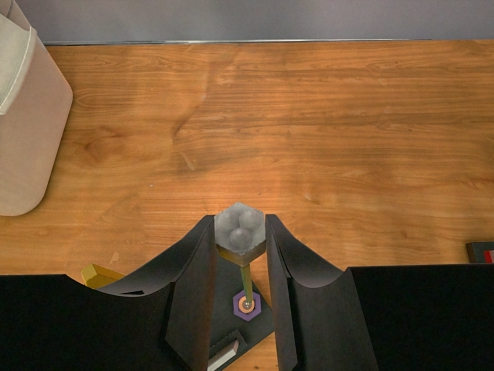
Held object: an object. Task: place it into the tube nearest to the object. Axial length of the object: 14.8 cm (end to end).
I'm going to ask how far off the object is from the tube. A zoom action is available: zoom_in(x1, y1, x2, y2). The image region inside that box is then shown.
zoom_in(210, 260, 310, 360)
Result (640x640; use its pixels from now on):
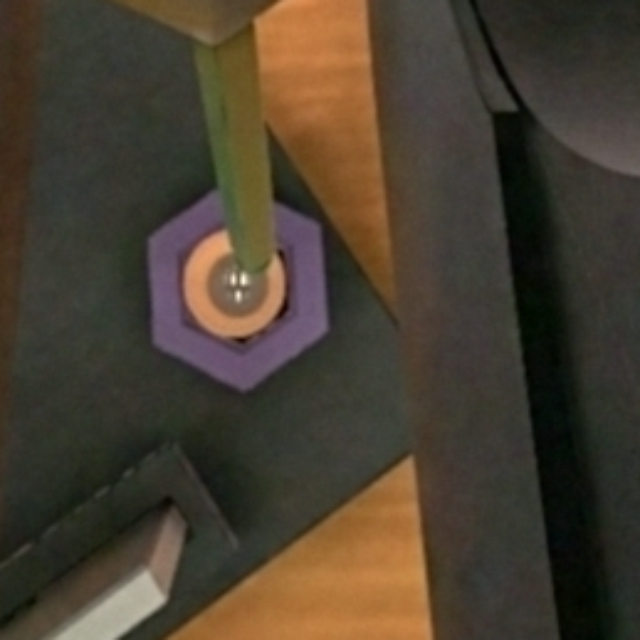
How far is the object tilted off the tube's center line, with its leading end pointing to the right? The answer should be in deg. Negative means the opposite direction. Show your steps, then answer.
Leading end at [254, 258]
50 mm back along its center line: [240, 155]
If it were straight, that would be at [254, 249]
The difference has a component of 14.4 px to the left
At about 10.57 px/mm, that's 14.4 / 10.57 = 1.4 mm
Its tail end leans asin(1.4 / 50) = 2° that way, so its leading end points to the right
Answer: 2
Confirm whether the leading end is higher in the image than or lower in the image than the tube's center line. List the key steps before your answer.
Leading end at [254, 258], tube at [234, 282]
Gap along the axis ≈ 24.0 mm
Pushed straight in, it lands at [253, 261]
Its miss has a component of 21.7 px toward the top of the picture
Scale that way ≈ 8.41 px/mm
Offset = 21.7 / 8.41 = 2.6 mm
Answer: Higher
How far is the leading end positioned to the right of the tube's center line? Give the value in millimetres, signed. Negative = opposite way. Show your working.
Leading end at [254, 258], tube at [234, 282]
Gap along the axis ≈ 24.0 mm
Pushed straight in, it lands at [253, 261]
Its miss has a component of 19.5 px to the right
Scale that way ≈ 7.95 px/mm
Offset = 19.5 / 7.95 = 2.5 mm
Answer: 2.5
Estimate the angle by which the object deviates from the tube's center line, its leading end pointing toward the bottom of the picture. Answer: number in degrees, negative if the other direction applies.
10
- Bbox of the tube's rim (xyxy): [192, 238, 276, 327]
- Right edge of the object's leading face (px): [272, 258]
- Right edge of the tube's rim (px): [276, 282]
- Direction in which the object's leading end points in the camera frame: [0.03, 0.49, 0.87]
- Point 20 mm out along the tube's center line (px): [233, 281]
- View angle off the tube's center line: 1°
